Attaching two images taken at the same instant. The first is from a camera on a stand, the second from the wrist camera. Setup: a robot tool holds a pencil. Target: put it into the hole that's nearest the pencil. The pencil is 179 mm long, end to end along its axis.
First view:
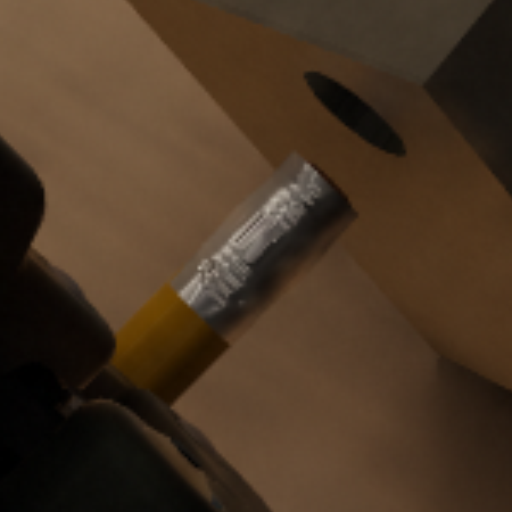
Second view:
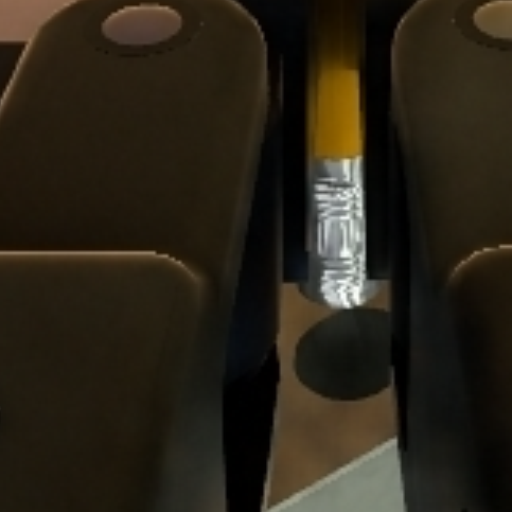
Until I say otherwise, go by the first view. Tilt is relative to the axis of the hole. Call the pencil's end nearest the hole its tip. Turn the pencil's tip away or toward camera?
away
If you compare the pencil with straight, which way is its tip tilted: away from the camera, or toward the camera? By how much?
Toward the camera, 11.5 degrees
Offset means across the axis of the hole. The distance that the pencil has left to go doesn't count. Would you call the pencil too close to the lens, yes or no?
No
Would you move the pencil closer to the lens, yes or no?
Yes
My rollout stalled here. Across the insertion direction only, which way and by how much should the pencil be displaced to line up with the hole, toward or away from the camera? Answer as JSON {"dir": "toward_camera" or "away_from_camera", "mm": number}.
{"dir": "toward_camera", "mm": 3}
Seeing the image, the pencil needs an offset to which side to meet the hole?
The left
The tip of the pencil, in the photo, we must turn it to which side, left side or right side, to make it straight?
left
